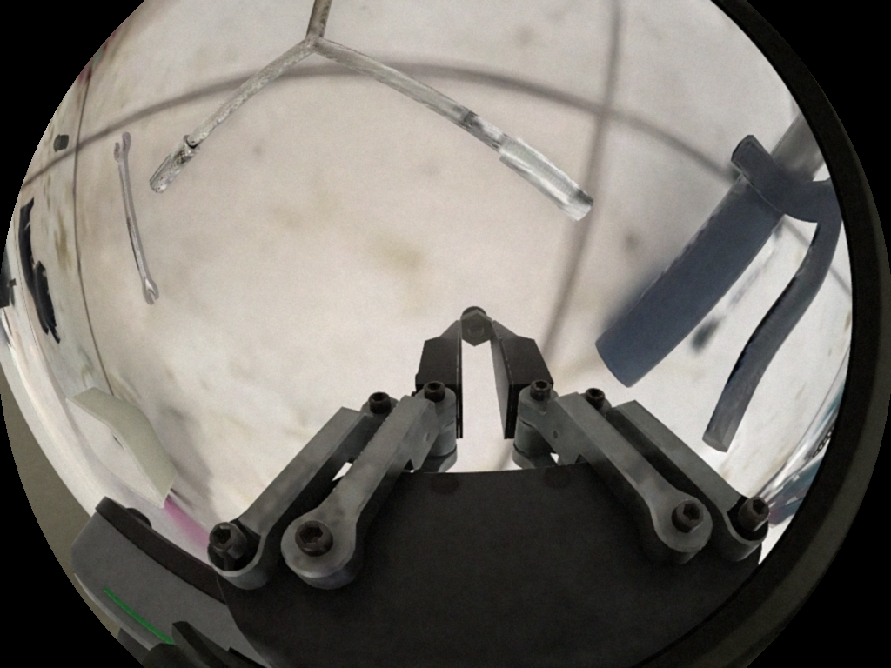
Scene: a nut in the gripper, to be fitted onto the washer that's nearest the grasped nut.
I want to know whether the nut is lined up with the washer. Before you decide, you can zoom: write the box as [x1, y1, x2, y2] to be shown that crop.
[430, 270, 530, 370]
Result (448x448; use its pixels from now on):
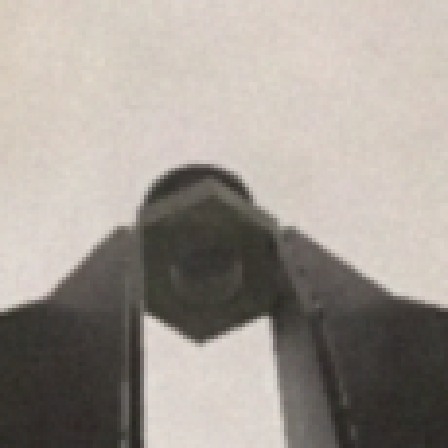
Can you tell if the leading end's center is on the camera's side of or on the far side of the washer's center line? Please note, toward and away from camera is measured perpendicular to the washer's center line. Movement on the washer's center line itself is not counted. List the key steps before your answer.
Leading end at (203, 248), washer at (199, 228)
Gap along the axis ≈ 9.5 mm
Pushed straight on, it lands at (200, 214)
Its miss has a component of 13.3 px towards the camera
Scale that way ≈ 8.71 px/mm
Offset = 13.3 / 8.71 = 1.5 mm
So: Camera's side
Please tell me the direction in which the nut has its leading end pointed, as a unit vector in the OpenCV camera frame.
[0.04, -0.43, 0.90]
